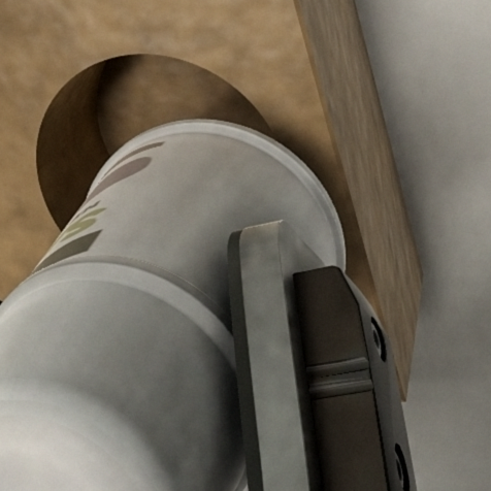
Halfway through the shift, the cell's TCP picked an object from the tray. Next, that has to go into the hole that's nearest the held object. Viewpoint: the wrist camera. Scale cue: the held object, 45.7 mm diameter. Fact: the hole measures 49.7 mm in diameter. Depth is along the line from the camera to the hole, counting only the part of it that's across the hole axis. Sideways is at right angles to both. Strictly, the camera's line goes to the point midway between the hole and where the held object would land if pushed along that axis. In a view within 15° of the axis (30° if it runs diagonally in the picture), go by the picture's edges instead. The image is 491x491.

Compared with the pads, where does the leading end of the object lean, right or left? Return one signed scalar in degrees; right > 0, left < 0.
-0.3
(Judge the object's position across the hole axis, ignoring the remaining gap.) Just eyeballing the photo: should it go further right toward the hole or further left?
It should go further left.
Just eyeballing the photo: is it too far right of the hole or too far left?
It's too far right.
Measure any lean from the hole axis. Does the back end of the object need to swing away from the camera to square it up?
Yes
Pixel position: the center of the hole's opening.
(157, 181)
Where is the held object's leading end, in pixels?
(210, 246)
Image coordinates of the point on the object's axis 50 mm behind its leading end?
(109, 412)
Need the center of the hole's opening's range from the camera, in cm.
17.3 cm
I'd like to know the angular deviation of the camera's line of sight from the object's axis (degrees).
27.8°
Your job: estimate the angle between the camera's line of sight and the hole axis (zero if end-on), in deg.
32.4°
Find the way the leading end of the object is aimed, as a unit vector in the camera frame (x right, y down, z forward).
[0.29, -0.25, 0.92]
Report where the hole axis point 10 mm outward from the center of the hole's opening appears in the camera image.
(139, 205)
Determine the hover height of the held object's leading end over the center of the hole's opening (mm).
12.7 mm
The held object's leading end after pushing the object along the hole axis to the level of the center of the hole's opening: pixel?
(229, 212)
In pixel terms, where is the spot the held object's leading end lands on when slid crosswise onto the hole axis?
(133, 212)
